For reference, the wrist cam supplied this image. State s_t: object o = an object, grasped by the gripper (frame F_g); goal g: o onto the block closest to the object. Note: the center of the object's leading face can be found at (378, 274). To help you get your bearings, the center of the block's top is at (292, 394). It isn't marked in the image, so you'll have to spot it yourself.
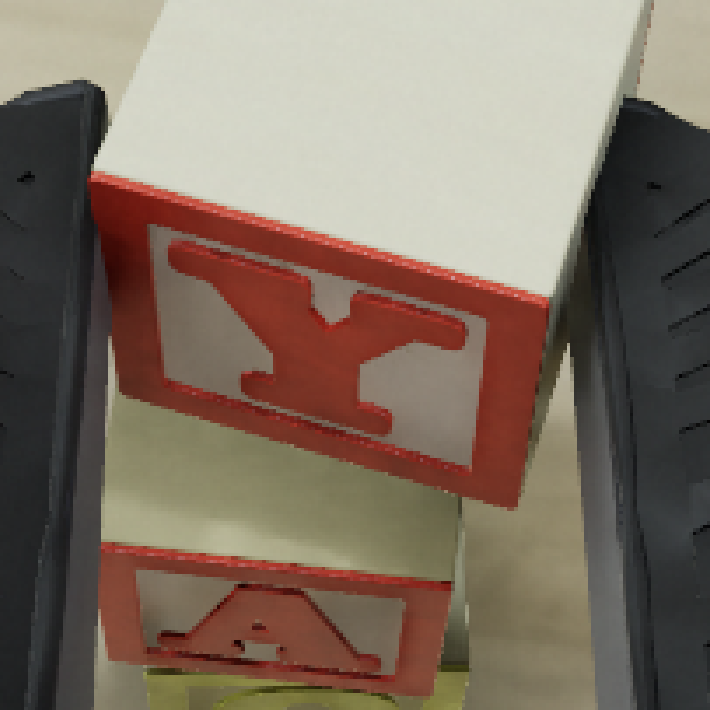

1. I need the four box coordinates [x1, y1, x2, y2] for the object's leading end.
[118, 61, 623, 513]
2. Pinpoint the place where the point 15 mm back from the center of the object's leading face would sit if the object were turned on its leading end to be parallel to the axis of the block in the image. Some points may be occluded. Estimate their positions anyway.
(387, 176)
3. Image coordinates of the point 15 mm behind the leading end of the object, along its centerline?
(383, 164)
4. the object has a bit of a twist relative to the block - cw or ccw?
cw
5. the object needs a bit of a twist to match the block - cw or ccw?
ccw
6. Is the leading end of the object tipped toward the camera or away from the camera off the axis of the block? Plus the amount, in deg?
3.5° toward
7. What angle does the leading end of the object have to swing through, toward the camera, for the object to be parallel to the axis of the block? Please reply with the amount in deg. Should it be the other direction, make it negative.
-3.5
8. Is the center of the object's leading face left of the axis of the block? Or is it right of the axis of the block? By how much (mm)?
6.1 mm right
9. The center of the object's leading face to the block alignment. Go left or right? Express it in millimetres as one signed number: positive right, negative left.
-6.1
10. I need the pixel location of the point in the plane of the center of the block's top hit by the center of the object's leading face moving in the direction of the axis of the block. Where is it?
(366, 414)
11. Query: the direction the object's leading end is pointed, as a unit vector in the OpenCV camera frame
[-0.01, 0.56, 0.83]
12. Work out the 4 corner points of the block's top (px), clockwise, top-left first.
(142, 211), (486, 250), (455, 593), (84, 549)
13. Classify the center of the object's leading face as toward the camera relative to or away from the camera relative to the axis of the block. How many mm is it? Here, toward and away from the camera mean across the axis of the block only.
1.4 mm toward
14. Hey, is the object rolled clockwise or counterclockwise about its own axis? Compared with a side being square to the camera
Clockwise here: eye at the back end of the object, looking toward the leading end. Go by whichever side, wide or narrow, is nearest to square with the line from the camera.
Clockwise
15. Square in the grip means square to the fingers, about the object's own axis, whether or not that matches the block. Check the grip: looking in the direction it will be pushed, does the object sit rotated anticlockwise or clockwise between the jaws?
It sits rotated clockwise between the jaws.
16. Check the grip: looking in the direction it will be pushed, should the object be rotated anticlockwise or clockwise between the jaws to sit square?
It should be rotated anticlockwise between the jaws.
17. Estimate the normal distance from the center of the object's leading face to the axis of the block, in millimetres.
6.3
